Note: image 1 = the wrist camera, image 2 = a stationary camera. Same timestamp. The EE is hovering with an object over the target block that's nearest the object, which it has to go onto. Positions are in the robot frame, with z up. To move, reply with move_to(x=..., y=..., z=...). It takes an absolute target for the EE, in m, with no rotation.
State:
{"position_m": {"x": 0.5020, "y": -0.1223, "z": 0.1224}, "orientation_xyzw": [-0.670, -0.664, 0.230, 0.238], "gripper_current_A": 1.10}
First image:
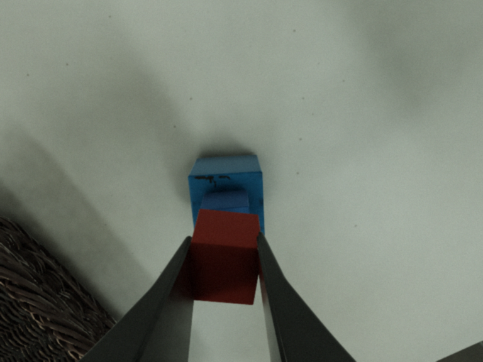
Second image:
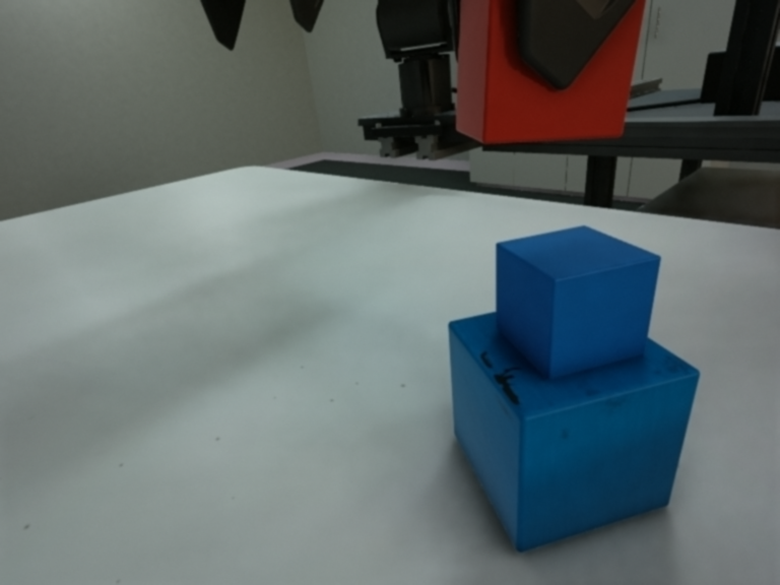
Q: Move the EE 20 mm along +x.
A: move_to(x=0.5220, y=-0.1223, z=0.1224)

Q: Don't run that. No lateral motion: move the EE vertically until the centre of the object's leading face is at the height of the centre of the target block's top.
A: move_to(x=0.5020, y=-0.1223, z=0.0922)
